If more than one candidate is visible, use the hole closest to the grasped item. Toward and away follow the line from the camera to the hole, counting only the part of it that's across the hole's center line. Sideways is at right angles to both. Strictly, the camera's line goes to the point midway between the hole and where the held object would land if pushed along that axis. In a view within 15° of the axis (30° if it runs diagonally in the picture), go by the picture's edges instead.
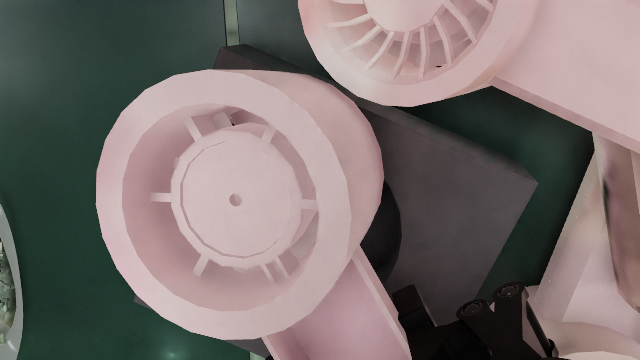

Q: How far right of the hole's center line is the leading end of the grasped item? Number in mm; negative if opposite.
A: -13.6
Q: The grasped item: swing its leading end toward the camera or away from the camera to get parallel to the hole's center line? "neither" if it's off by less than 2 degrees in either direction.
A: neither
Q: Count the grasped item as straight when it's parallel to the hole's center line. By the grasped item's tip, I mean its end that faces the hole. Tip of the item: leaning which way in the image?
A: Right
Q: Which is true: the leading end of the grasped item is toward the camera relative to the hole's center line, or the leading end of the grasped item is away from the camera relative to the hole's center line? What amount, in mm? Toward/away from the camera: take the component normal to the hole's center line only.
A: Toward, 17.6 mm
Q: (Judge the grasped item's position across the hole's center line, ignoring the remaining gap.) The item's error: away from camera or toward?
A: Toward the camera.
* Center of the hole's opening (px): (303, 232)
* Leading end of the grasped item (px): (284, 173)
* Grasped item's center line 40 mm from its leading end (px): (230, 202)
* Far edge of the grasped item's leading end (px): (243, 253)
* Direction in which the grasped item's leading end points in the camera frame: [0.26, -0.18, 0.95]
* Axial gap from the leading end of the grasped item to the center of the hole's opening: 8.3 mm
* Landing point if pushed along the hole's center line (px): (289, 166)
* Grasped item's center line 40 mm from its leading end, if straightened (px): (254, 216)
